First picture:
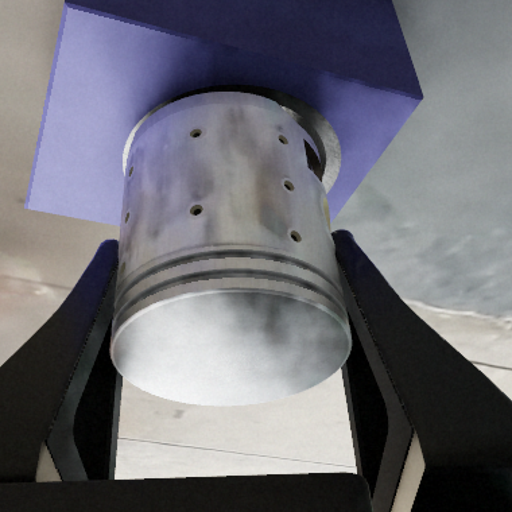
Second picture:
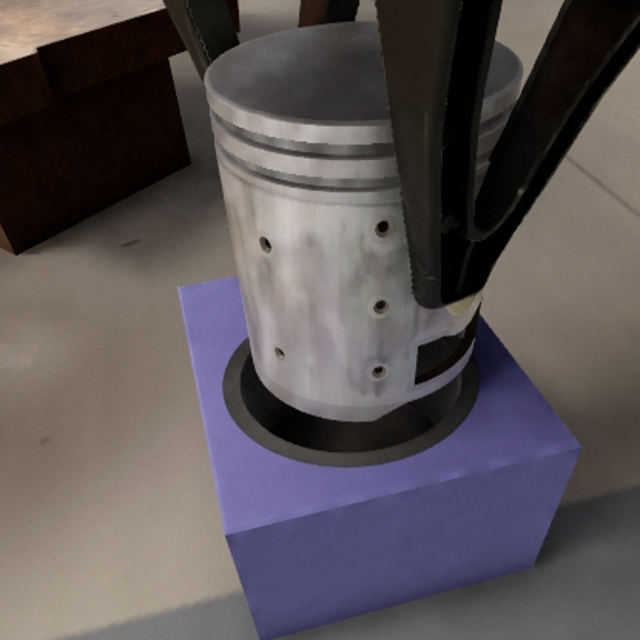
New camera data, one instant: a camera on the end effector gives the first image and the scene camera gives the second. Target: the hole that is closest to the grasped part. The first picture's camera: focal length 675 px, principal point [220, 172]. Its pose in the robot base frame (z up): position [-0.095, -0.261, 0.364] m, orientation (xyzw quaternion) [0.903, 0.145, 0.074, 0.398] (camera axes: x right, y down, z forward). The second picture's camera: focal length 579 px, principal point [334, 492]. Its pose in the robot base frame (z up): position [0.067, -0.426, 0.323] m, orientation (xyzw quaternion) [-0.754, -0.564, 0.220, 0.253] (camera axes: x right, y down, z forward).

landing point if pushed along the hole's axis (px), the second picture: [361, 358]
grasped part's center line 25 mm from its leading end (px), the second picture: [361, 250]
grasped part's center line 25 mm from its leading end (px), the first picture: [225, 235]
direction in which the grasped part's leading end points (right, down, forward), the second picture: [0.03, 0.63, 0.78]
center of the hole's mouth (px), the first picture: [231, 167]
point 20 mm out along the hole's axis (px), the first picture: [234, 222]
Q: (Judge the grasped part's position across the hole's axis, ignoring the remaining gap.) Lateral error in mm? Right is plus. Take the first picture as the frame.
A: -2.6 mm
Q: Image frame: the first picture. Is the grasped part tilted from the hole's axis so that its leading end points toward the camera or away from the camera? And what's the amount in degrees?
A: 0°
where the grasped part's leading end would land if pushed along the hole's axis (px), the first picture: [222, 155]
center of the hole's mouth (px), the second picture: [349, 372]
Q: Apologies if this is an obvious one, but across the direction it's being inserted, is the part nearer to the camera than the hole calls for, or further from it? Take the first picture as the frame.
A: nearer
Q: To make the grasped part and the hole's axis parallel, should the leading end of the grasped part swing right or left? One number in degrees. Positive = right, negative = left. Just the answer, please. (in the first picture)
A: 1
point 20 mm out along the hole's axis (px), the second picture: [347, 301]
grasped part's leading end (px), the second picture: [361, 346]
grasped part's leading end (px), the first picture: [222, 164]
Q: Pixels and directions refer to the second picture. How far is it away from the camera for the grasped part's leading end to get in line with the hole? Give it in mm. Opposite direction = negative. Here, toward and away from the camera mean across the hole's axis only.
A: -5.4
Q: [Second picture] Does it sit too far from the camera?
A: Yes.
